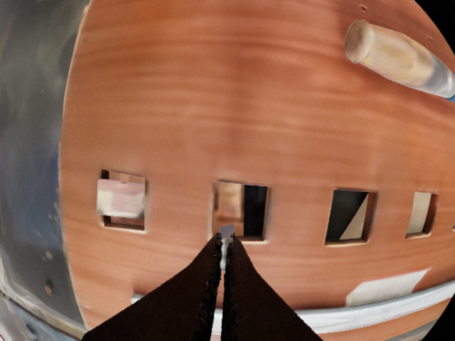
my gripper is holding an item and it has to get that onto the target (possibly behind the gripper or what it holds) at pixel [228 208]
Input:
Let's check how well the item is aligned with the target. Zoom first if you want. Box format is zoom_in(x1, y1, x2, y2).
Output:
zoom_in(180, 160, 310, 290)
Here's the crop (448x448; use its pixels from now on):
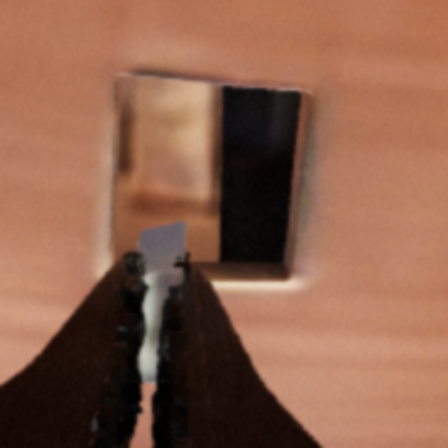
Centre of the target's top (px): (168, 167)

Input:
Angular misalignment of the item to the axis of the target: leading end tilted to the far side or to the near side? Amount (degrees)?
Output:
11.7° to the near side
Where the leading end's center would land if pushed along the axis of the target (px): (164, 209)
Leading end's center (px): (158, 274)

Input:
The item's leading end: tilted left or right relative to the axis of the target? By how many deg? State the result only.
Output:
0.2° right

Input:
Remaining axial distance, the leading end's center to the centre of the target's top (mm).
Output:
Unclear from nearly end-on: probably 21 to 36 mm. A side view would help.
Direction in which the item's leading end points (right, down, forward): [0.05, -0.28, 0.96]

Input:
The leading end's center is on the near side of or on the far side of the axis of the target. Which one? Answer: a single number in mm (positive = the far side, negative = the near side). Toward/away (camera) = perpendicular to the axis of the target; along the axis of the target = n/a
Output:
8
